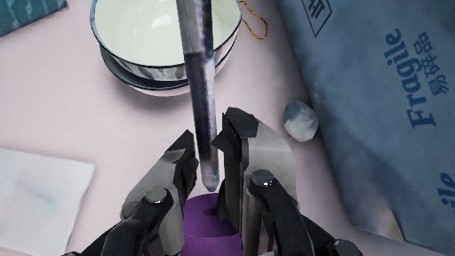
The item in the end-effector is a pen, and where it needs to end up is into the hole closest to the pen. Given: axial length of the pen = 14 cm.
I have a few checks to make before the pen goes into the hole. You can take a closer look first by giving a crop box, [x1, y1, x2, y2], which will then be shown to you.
[160, 110, 280, 230]
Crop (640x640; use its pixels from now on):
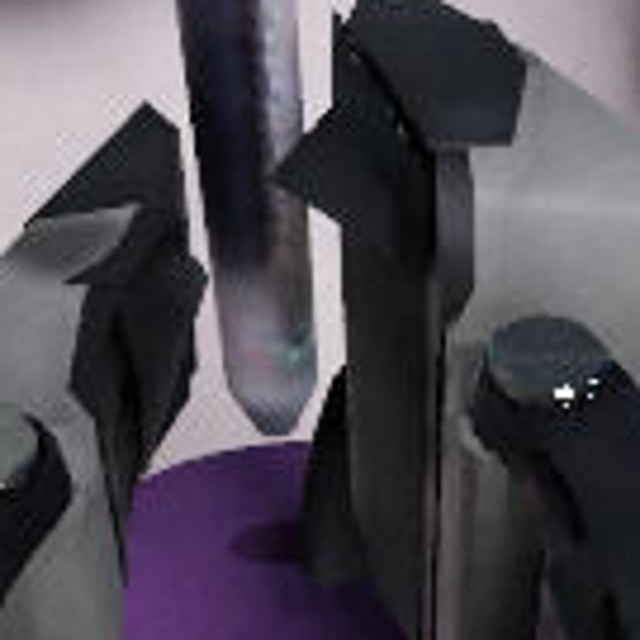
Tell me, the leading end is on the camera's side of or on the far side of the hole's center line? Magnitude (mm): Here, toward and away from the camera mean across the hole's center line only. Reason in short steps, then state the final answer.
Leading end at (277, 427), hole at (288, 541)
Gap along the axis ≈ 14.8 mm
Pushed straight in, it lands at (284, 539)
Its miss has a component of 2.7 px away from the camera
Scale that way ≈ 4.29 px/mm
Offset = 2.7 / 4.29 = 0.6 mm
=> Far side, 0.6 mm
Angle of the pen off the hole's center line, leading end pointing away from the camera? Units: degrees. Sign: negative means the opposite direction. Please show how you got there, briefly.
If it were straight, the pen would be seen about 64° from end-on
It's seen about 34° from end-on
Its tail end leans 64 - 34 = 30° towards the camera, so its leading end points away from the camera
=> +30
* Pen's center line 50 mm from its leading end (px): (246, 130)
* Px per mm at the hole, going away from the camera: 4.3
